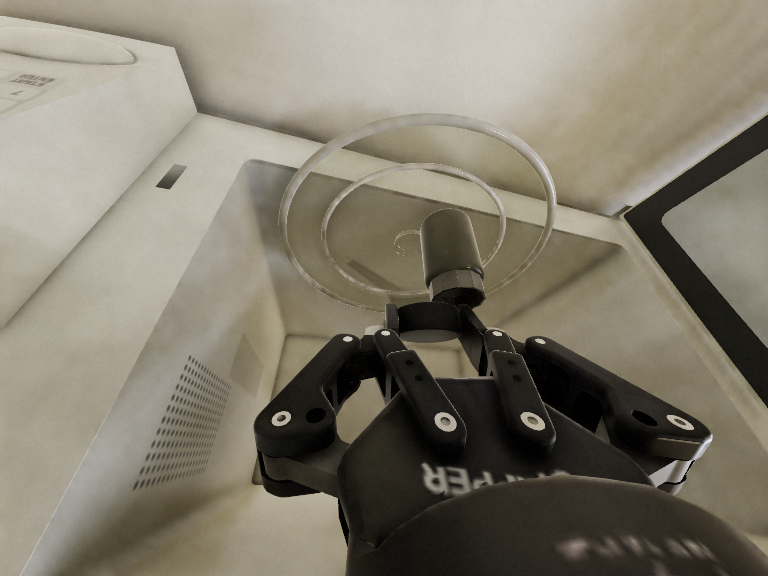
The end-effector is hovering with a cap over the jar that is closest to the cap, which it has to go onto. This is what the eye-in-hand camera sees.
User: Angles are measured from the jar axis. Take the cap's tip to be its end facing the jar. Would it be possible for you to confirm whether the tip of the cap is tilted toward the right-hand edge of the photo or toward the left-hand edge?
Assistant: It is tilted toward the right-hand edge.

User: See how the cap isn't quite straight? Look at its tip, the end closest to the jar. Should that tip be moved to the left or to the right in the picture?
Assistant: Left

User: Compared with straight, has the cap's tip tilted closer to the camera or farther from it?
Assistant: Closer to the camera.

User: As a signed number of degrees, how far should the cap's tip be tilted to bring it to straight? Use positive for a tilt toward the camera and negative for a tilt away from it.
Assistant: -9°

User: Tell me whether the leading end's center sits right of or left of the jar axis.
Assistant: Left

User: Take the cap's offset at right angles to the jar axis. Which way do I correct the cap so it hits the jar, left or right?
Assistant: right

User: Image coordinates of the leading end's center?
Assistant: (426,311)

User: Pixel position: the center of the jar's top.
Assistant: (457,301)

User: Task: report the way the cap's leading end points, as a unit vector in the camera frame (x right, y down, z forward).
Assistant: [0.01, -0.92, 0.40]

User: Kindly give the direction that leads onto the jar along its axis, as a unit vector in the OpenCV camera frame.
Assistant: [0.00, -0.84, 0.54]

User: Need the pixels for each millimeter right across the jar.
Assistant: 1.5

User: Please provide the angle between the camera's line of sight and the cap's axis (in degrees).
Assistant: 72 deg

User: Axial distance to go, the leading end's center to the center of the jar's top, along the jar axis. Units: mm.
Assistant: 8.2 mm

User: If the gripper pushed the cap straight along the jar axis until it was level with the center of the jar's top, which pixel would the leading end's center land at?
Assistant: (425,301)
